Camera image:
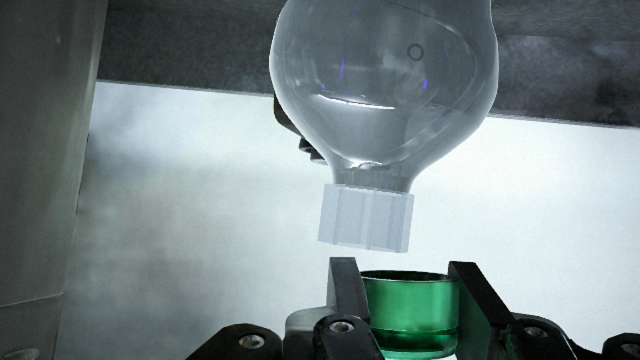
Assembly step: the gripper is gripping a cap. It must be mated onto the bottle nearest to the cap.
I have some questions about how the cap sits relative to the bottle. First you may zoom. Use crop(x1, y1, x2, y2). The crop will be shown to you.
crop(230, 50, 540, 360)
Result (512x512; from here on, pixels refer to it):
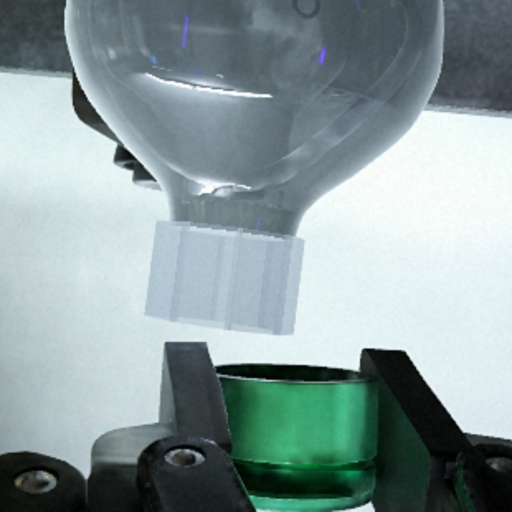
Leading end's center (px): [286, 371]
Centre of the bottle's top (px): [218, 325]
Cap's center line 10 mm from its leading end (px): [285, 431]
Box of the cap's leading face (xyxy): [196, 363, 379, 381]
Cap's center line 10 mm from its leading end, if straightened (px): [279, 431]
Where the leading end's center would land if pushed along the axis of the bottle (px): [291, 334]
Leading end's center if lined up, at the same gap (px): [214, 362]
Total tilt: 6°
